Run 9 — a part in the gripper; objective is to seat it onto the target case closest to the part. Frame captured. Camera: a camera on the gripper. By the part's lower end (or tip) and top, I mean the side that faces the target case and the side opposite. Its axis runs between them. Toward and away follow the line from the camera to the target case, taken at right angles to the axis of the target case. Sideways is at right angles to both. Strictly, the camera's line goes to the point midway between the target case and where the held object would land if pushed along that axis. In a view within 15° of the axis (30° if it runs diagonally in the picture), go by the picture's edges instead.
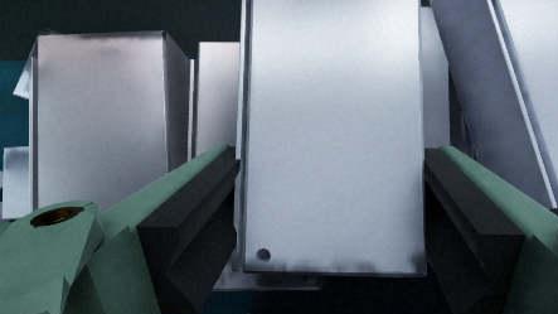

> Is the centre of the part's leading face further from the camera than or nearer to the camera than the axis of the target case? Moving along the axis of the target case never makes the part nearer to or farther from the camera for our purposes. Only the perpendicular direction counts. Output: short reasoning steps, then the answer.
Lower end at (331, 130), target case at (390, 122)
Gap along the axis ≈ 4.2 mm
Pushed straight on, it lands at (331, 133)
Its miss has a component of 40.1 px nearer to the camera
Scale that way ≈ 2.43 px/mm
Offset = 40.1 / 2.43 = 16.5 mm
So: nearer

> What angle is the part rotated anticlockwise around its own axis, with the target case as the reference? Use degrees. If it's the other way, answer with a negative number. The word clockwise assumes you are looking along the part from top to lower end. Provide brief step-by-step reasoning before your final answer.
Across its lower end, its midline runs from (263, 130) to (401, 130)
Matched to the target case, that would run from (263, 131) to (401, 129)
So it's rolled about 0°
So: 0

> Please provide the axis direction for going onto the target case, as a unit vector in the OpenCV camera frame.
[-0.03, 0.07, 1.00]

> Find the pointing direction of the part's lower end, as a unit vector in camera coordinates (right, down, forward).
[0.06, 0.09, 0.99]

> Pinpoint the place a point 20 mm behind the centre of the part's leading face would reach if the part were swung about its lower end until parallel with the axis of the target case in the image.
(335, 115)
